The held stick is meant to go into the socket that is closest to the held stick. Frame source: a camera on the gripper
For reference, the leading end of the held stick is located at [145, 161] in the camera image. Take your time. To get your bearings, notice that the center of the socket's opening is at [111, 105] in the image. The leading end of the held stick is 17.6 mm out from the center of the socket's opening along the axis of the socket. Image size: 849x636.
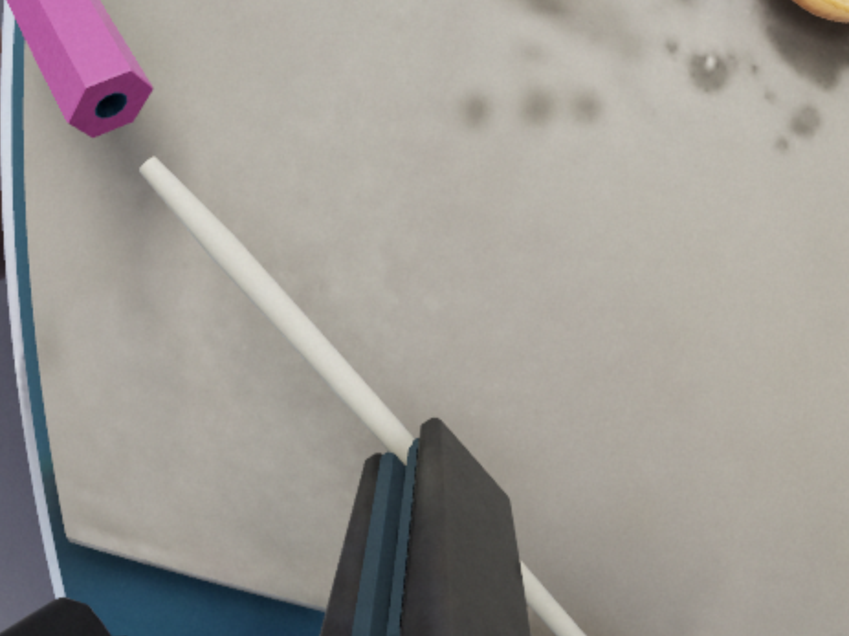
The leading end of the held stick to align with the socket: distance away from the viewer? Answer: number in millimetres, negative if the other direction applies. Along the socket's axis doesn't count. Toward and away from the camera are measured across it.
5
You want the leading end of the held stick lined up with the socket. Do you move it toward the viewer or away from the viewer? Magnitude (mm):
5 mm away
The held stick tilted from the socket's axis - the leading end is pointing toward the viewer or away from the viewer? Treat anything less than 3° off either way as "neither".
toward
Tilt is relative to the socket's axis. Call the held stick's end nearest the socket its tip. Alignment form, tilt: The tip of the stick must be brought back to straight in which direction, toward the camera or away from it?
The tip must be brought back 23° away from the camera.
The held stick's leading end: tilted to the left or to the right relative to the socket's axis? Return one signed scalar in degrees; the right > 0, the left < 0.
-12
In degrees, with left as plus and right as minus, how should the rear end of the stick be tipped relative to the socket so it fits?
+12°
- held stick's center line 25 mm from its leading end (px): [251, 278]
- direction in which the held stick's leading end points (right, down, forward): [-0.62, -0.68, -0.40]
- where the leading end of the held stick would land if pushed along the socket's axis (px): [103, 88]
